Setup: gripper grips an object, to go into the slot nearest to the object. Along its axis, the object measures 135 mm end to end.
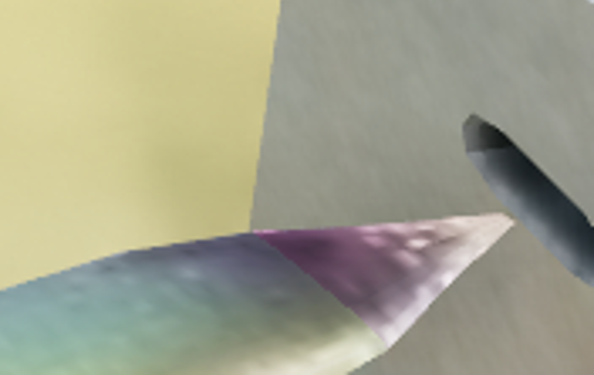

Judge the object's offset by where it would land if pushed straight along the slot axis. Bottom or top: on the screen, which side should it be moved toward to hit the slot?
top
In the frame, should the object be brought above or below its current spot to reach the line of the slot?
Above
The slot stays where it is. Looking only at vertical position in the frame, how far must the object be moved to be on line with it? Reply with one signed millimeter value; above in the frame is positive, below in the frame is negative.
+1 mm
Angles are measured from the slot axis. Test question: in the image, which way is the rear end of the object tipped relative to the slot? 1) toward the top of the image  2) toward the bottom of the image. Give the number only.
2
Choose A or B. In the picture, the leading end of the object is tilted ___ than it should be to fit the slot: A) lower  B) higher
B
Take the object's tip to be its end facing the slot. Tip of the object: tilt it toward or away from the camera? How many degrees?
Toward, 9.1°
